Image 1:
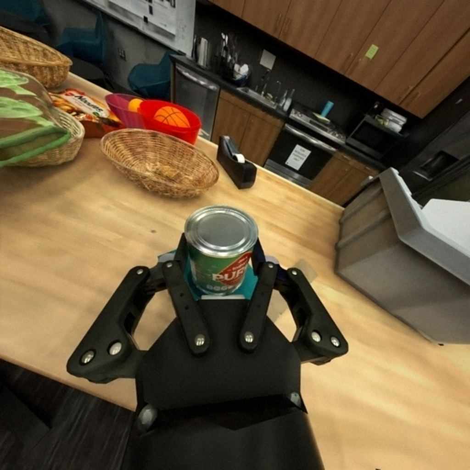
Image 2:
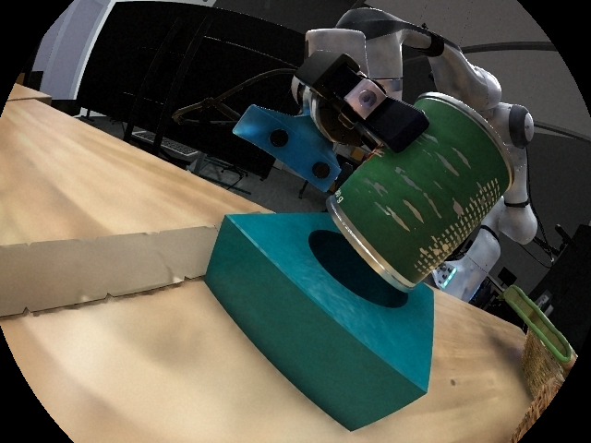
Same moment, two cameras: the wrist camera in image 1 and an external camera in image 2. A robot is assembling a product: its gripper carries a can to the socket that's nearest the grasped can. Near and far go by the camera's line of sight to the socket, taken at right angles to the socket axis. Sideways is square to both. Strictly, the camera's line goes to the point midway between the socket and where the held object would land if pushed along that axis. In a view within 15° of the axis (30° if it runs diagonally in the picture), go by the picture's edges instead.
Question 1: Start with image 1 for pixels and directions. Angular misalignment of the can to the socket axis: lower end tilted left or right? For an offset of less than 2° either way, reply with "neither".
right
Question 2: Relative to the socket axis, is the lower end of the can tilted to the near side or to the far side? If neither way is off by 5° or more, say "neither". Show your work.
Lower end at (218,269)
50 mm back along its center line: (221,244)
If it were straight, that would be at (229,250)
The difference has a component of 1.9 px to the far side
At about 0.8 px/mm, that's 1.9 / 0.8 = 2.4 mm
Its tail end leans asin(2.4 / 50) = 3° that way, so its lower end points to the near side
So: neither
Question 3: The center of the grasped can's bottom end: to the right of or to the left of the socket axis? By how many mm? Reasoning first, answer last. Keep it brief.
Lower end at (218,269), socket at (213,274)
Gap along the axis ≈ 14.2 mm
Pushed straight in, it lands at (216,274)
Its miss has a component of 2.3 px right
Scale that way ≈ 0.74 px/mm
Offset = 2.3 / 0.74 = 3.1 mm
So: 3.1 mm right
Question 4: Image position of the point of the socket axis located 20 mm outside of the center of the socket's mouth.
(217,268)
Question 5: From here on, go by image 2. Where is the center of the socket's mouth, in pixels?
(361,264)
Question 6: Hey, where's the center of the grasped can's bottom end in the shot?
(371,243)
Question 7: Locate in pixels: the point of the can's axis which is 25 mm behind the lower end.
(404,210)
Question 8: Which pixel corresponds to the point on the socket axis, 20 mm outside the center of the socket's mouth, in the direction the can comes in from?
(380,235)
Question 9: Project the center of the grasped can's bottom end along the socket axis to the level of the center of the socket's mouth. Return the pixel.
(357,263)
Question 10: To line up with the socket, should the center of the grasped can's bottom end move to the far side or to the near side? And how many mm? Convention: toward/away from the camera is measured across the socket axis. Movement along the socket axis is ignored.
2.9 mm to the far side
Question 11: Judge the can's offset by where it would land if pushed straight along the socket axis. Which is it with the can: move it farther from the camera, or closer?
Move it farther from the camera, 2.9 mm.
